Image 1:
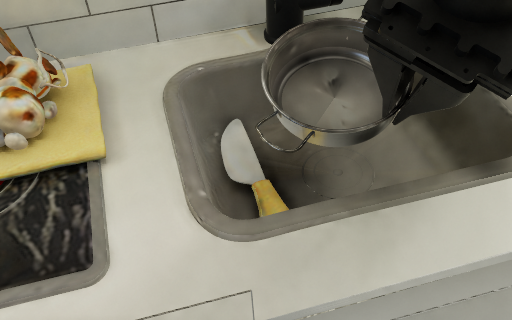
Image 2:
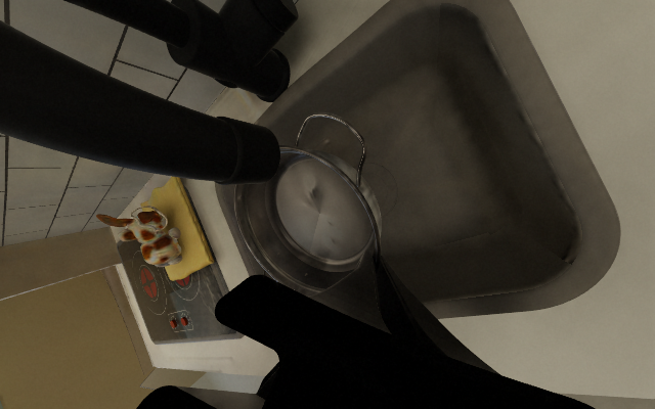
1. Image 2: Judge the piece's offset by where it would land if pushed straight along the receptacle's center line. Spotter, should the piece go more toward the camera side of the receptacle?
Yes
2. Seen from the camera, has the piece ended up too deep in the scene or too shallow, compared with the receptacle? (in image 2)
Too deep
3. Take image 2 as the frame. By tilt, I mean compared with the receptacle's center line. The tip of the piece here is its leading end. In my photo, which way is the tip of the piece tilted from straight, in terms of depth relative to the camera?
Toward the camera
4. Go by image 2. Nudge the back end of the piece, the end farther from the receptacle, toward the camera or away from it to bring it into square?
Toward the camera
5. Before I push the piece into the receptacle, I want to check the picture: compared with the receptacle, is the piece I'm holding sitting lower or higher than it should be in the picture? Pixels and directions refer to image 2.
lower
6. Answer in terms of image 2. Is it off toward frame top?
No
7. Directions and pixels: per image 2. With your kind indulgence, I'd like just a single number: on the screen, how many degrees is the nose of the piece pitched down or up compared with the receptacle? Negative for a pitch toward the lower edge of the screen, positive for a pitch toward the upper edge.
+12°
